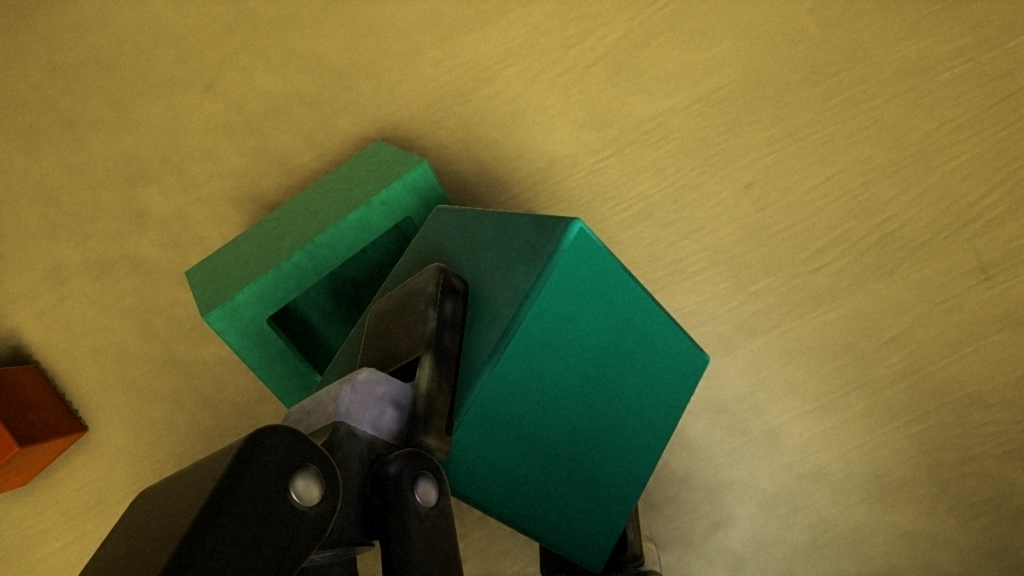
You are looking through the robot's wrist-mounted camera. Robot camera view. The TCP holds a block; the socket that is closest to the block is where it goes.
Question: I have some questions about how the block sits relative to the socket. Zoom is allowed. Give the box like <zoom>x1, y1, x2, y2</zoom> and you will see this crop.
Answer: <zoom>110, 6, 680, 576</zoom>
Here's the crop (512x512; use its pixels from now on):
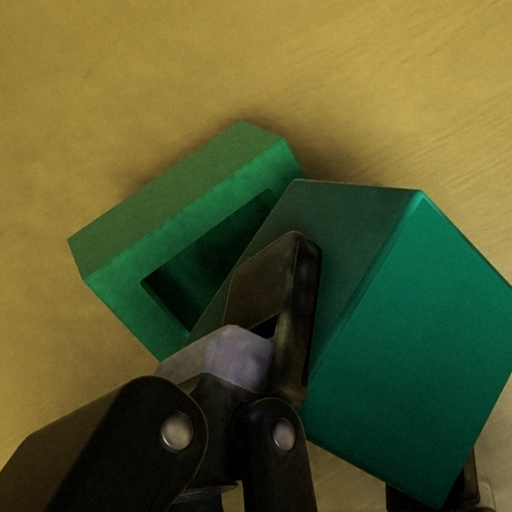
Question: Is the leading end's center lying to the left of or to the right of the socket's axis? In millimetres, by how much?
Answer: 1 mm left
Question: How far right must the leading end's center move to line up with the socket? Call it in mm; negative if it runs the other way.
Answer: 1
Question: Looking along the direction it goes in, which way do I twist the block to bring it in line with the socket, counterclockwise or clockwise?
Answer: Twist it 16.0° clockwise.
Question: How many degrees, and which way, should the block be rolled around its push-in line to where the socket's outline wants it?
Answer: 16.0° clockwise.
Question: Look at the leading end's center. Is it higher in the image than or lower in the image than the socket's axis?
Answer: Higher
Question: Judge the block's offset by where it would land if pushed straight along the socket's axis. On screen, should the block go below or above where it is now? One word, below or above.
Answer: below
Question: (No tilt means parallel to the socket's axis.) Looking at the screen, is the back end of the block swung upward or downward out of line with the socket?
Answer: upward
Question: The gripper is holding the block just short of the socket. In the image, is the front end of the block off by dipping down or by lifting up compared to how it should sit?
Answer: down
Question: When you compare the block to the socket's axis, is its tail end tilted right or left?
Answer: Right
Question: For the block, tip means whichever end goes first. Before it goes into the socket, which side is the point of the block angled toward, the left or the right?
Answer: It's angled toward the left.
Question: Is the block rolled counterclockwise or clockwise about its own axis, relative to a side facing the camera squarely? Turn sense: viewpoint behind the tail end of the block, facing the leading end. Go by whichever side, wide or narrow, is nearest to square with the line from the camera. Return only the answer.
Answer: Clockwise
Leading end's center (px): (307, 308)
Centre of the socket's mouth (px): (247, 289)
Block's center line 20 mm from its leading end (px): (350, 327)
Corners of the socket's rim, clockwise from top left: (138, 281), (268, 186), (336, 294), (226, 383)
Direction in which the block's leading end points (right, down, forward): [-0.59, -0.15, 0.79]
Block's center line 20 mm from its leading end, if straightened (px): (344, 341)
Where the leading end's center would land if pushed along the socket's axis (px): (240, 248)
